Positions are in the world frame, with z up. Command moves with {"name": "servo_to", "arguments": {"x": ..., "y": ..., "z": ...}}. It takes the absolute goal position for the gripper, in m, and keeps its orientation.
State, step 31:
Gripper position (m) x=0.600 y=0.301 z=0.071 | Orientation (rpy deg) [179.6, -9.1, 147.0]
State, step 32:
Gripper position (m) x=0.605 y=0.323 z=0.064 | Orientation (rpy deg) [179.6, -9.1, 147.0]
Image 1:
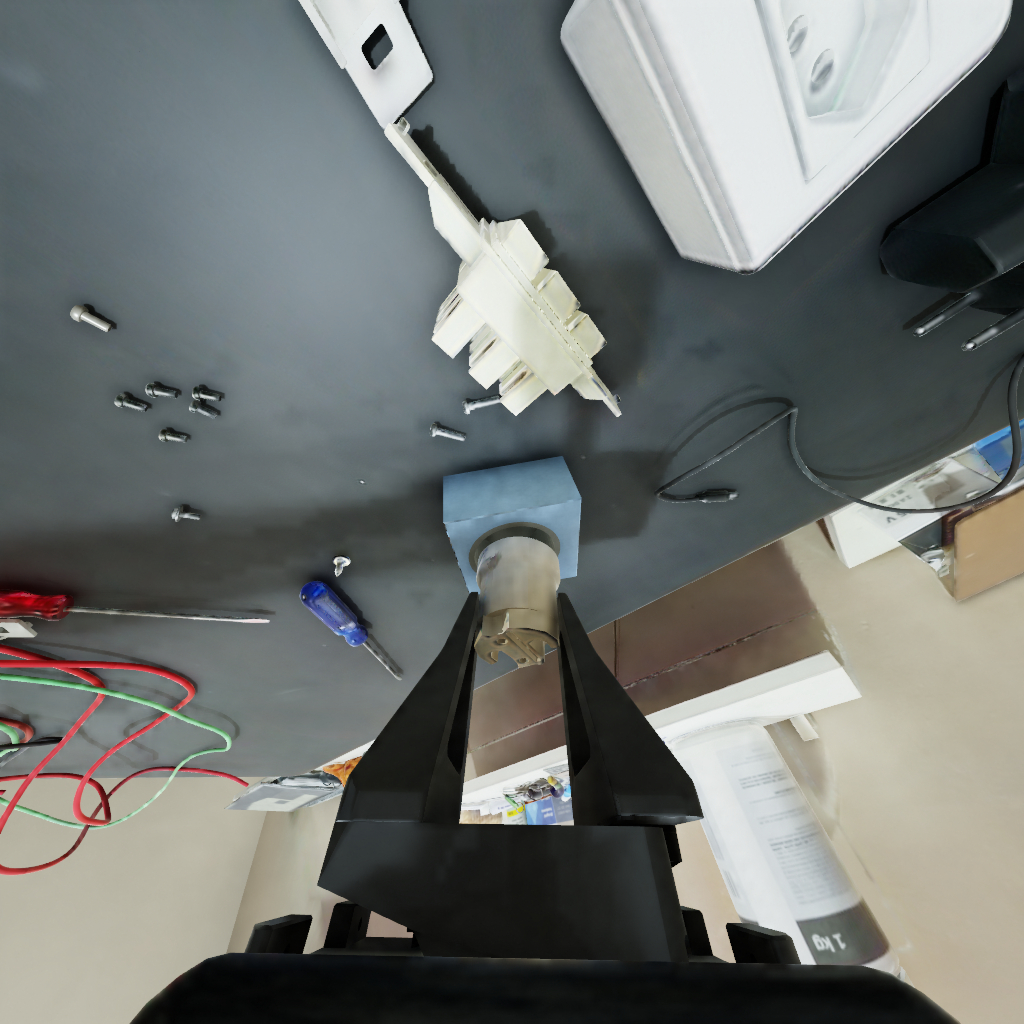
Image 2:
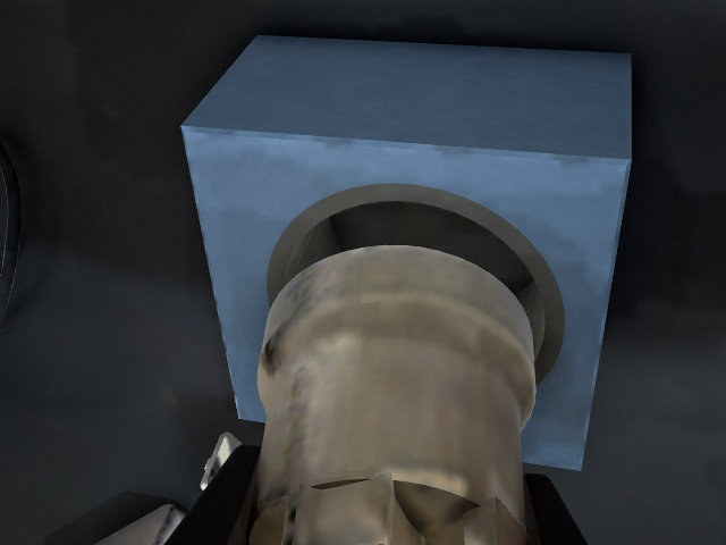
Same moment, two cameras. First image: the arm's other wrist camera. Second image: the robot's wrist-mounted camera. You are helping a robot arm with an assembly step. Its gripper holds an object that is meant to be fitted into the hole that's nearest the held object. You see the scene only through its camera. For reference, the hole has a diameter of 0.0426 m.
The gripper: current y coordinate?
0.323 m
